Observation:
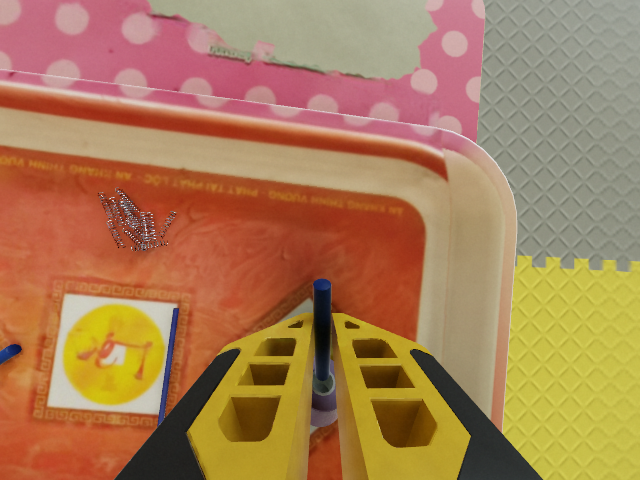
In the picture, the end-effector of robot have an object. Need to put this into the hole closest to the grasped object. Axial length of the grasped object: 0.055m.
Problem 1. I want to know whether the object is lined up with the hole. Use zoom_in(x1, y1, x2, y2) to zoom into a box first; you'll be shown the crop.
zoom_in(270, 320, 370, 420)
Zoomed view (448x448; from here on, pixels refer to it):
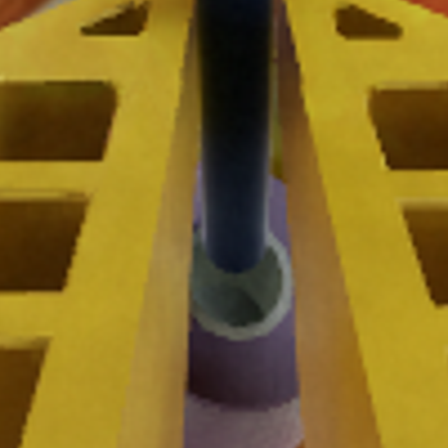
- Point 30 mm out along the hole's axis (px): (278, 87)
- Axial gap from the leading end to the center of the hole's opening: 1.6 mm
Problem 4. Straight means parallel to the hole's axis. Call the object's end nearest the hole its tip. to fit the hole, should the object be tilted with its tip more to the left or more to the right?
left
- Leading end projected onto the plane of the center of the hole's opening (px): (233, 250)
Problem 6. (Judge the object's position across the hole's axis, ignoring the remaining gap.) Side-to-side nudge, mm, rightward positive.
0.8 mm
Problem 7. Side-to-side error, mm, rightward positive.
-0.8 mm
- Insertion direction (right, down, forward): [-0.12, 0.87, 0.48]
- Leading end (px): (235, 242)
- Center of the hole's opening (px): (235, 275)
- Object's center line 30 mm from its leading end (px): (234, 49)
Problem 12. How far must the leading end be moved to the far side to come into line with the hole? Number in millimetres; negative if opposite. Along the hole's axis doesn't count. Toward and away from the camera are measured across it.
-2.3
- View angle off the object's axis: 30°
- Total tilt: 8°
